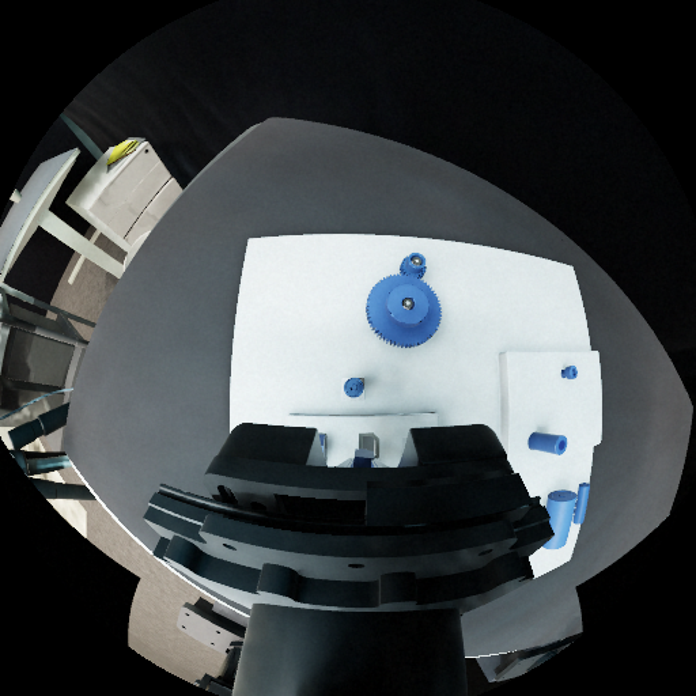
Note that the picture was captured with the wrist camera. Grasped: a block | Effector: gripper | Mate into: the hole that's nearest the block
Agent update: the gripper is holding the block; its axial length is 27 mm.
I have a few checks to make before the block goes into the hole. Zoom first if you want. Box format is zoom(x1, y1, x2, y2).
zoom(280, 380, 420, 520)
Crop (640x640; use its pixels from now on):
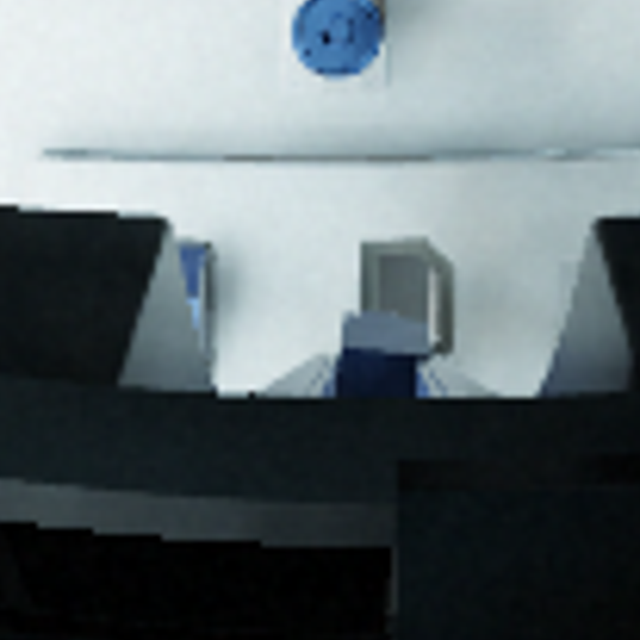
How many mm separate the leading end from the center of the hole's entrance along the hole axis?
Can't tell exactly when looking along the axis: probably 4 to 24 mm. A side view would help.
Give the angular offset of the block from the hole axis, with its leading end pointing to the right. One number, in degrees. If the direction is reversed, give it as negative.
4
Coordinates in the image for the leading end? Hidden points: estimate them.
[377, 363]
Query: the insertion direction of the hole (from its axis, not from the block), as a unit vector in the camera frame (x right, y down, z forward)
[-0.01, 0.19, 0.98]
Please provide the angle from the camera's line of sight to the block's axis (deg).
18
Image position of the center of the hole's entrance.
[406, 309]
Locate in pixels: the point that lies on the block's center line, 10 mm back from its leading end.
[376, 383]
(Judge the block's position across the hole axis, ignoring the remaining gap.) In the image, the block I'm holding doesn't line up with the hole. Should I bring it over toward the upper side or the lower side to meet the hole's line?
upper
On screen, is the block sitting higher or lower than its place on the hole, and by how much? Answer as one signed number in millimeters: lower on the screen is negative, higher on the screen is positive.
-6 mm
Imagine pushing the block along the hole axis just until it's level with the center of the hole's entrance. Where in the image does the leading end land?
[372, 345]
